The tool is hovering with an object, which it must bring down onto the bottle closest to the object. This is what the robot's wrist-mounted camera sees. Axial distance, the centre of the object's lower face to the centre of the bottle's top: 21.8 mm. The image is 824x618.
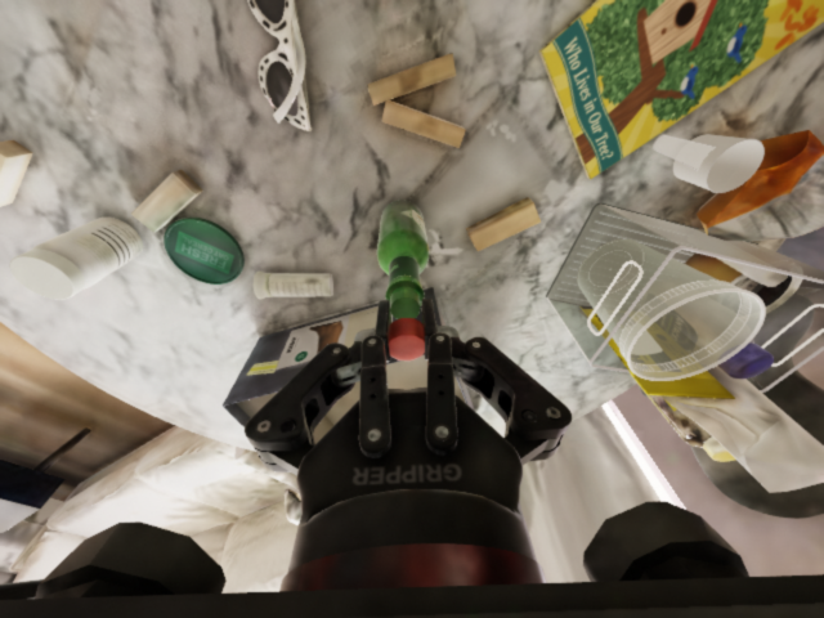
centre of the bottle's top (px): (405, 309)
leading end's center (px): (406, 331)
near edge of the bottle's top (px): (405, 297)
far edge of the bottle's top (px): (405, 321)
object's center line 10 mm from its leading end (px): (406, 343)
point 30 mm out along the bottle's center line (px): (406, 339)
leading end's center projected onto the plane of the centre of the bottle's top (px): (405, 310)
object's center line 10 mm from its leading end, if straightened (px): (406, 342)
